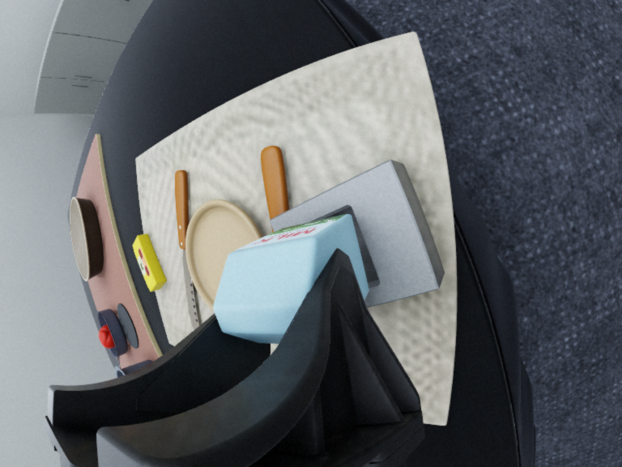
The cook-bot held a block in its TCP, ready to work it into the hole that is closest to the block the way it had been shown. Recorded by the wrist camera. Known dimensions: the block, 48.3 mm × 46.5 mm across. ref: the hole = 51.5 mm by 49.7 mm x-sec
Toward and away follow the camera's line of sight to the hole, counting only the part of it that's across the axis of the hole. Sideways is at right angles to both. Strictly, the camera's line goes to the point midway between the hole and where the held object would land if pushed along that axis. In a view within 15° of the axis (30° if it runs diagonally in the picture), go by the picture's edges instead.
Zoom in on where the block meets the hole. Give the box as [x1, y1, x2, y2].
[160, 70, 460, 370]
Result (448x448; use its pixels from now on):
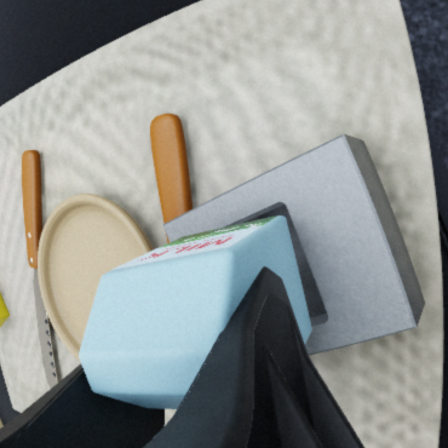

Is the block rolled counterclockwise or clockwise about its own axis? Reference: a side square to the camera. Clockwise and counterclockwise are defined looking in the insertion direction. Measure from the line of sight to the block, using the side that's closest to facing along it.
clockwise

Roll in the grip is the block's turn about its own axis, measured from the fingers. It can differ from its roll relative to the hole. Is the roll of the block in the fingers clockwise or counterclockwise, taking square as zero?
clockwise

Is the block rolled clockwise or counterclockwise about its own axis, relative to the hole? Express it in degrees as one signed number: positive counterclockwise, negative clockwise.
-10.5

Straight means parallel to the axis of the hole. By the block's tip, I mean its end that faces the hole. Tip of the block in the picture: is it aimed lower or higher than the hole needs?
higher

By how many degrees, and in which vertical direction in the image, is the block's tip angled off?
7.9° up

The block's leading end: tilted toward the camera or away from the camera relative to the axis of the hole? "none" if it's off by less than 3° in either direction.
away
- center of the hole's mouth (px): (256, 279)
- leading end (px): (246, 283)
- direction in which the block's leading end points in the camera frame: [0.38, -0.23, 0.89]
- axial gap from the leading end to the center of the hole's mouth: 8 mm
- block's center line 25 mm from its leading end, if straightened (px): (211, 299)
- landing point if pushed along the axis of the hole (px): (255, 278)
